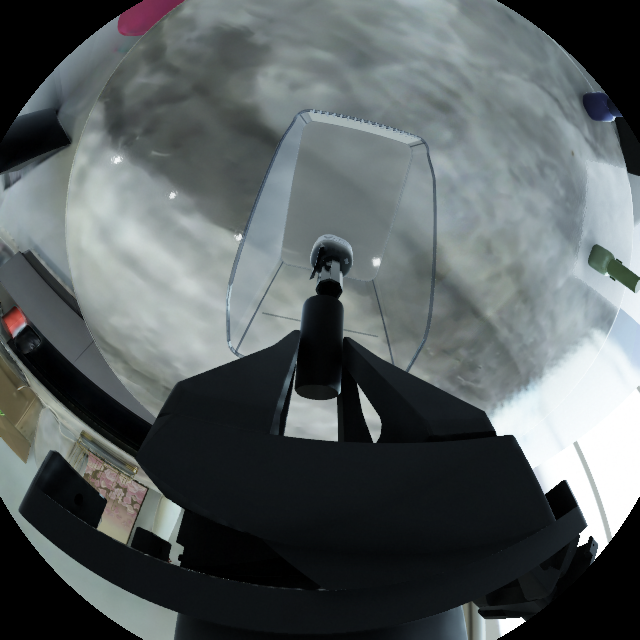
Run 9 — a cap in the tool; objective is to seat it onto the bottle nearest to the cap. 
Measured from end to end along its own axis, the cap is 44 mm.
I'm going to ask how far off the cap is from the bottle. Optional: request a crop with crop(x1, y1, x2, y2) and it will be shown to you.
crop(260, 230, 430, 400)
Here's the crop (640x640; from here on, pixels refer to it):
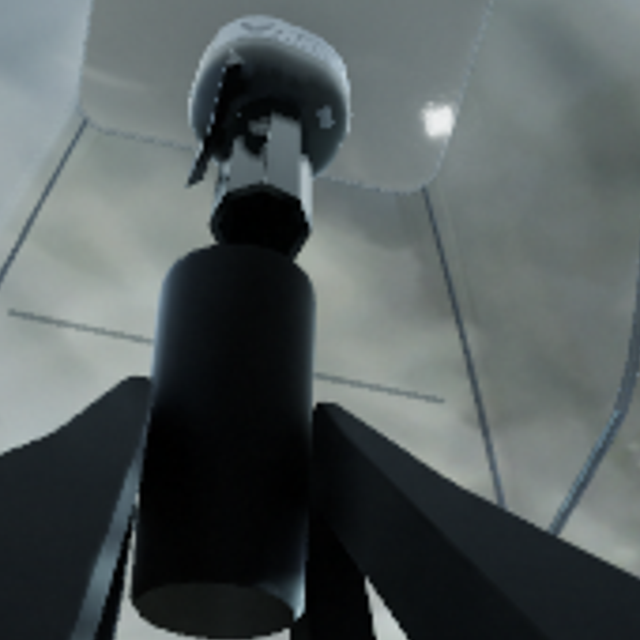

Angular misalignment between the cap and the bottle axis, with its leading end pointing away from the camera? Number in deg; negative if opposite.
-18

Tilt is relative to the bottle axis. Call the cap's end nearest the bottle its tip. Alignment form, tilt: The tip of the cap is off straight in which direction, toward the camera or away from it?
The tip is off straight by 18° toward the camera.

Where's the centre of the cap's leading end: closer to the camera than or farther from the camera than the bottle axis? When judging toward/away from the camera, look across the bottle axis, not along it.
Closer

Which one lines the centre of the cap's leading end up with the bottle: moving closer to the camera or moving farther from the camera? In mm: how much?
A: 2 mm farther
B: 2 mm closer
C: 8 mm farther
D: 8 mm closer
A

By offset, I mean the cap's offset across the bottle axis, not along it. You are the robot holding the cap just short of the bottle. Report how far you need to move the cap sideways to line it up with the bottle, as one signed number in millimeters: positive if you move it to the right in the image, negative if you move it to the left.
+2 mm
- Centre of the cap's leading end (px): [237, 296]
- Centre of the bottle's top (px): [259, 228]
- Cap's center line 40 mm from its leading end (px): [217, 579]
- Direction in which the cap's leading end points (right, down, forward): [0.06, -0.79, 0.61]
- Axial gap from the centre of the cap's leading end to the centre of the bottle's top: 25 mm
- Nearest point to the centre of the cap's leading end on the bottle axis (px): [252, 313]
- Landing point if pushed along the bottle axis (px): [247, 213]
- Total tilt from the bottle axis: 18°
